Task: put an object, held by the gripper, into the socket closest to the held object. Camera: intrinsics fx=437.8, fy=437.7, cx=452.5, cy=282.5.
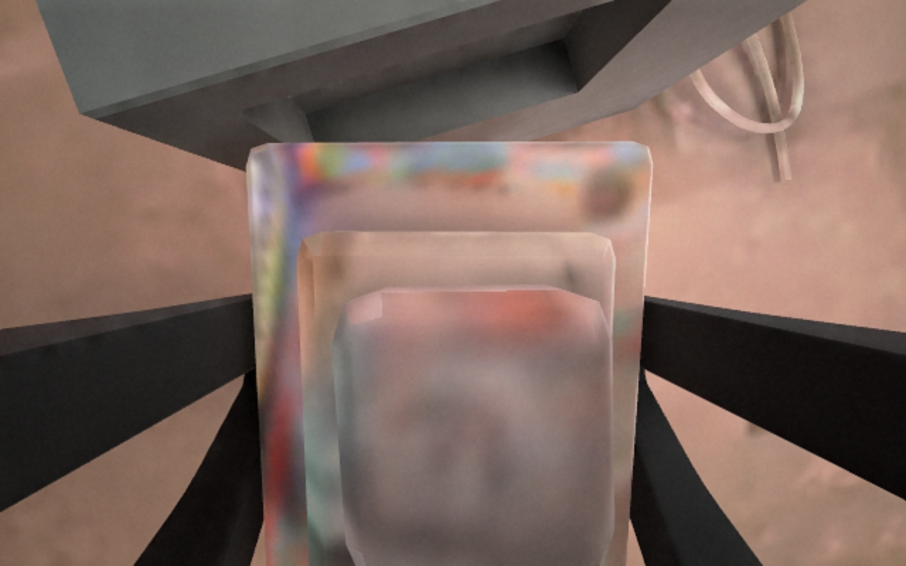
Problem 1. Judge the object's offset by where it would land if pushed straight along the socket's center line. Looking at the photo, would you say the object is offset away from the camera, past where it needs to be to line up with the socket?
Yes
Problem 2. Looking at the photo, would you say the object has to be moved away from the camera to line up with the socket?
No
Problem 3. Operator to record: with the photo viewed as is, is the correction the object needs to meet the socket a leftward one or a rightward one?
Rightward
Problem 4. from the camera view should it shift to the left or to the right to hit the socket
to the right
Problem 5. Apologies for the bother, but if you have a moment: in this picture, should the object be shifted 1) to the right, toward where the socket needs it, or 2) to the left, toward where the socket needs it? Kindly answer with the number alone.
1
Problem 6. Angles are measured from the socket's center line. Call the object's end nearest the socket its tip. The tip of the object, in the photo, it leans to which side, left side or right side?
right
